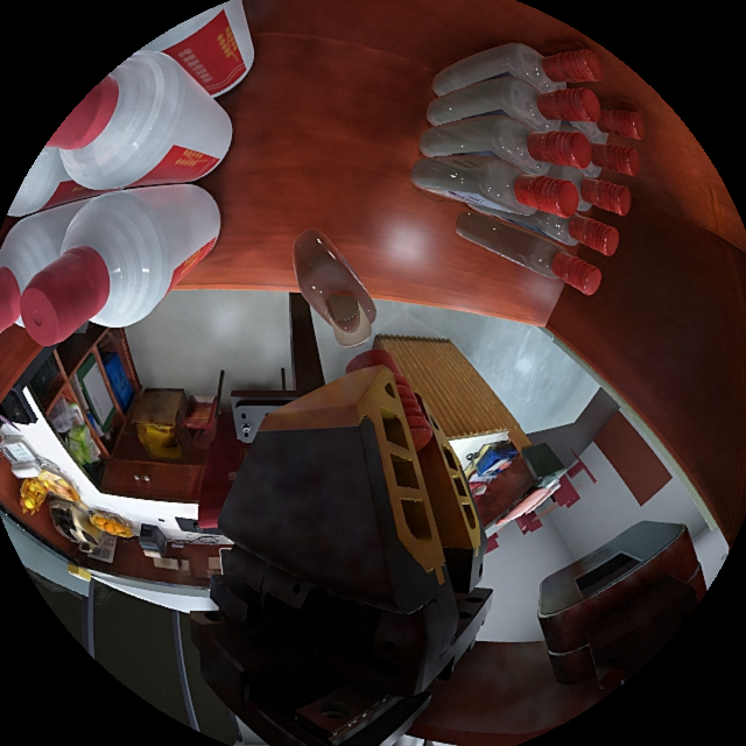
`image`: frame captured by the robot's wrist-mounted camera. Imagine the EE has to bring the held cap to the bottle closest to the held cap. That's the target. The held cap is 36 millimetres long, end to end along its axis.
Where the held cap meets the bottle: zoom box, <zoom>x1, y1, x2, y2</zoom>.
<zoom>300, 270, 440, 410</zoom>
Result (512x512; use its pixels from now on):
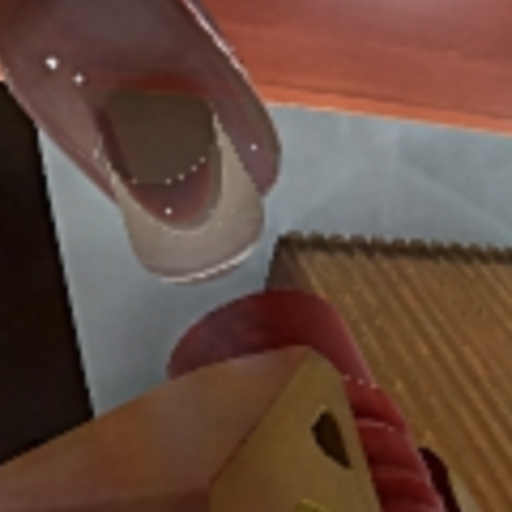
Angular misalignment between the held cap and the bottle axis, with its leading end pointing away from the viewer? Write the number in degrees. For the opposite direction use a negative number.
-8
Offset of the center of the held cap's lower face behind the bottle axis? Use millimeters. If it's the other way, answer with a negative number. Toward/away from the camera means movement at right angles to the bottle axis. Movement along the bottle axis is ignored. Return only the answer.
0
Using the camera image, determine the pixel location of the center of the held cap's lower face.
[257, 357]
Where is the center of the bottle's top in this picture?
[197, 226]
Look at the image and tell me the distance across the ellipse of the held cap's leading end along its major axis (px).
190 px
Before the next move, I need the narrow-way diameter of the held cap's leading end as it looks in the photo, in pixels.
124 px
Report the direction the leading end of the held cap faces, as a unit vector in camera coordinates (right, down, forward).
[-0.29, -0.71, 0.64]
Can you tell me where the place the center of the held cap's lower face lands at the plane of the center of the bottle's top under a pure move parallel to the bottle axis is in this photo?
[199, 223]
